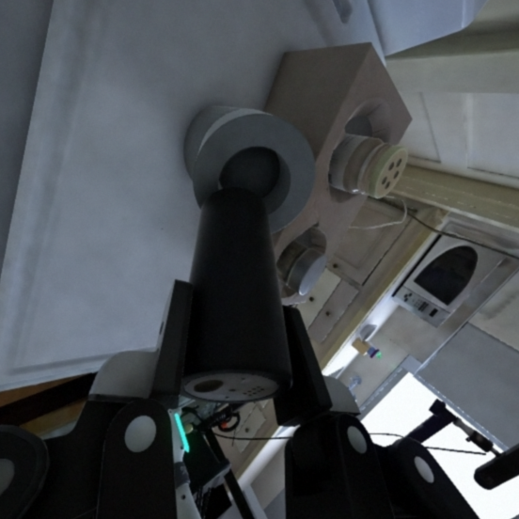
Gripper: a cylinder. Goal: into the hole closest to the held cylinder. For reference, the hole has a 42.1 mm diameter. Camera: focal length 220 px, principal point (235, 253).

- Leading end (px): (234, 217)
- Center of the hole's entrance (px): (254, 186)
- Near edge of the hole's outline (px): (246, 147)
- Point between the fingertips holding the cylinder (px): (231, 304)
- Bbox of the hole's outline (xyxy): [218, 146, 290, 218]
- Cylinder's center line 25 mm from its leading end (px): (234, 245)
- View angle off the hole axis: 21 degrees
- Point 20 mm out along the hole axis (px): (260, 199)
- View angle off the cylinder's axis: 35 degrees
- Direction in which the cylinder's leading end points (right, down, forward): [-0.01, -0.69, 0.72]
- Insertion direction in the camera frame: [-0.07, -0.58, 0.81]
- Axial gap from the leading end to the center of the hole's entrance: 4.6 mm
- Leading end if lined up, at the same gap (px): (255, 188)
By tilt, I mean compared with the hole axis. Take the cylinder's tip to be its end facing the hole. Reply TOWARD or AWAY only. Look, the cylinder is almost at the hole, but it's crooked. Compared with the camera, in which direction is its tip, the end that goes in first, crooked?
TOWARD
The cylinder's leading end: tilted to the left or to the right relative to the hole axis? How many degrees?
5 degrees right
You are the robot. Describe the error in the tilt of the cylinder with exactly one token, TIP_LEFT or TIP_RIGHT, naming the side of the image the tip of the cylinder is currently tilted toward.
TIP_RIGHT
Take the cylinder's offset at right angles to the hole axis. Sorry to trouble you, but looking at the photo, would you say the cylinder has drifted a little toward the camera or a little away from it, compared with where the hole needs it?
away
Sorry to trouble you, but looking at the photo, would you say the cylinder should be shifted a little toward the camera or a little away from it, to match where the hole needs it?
toward
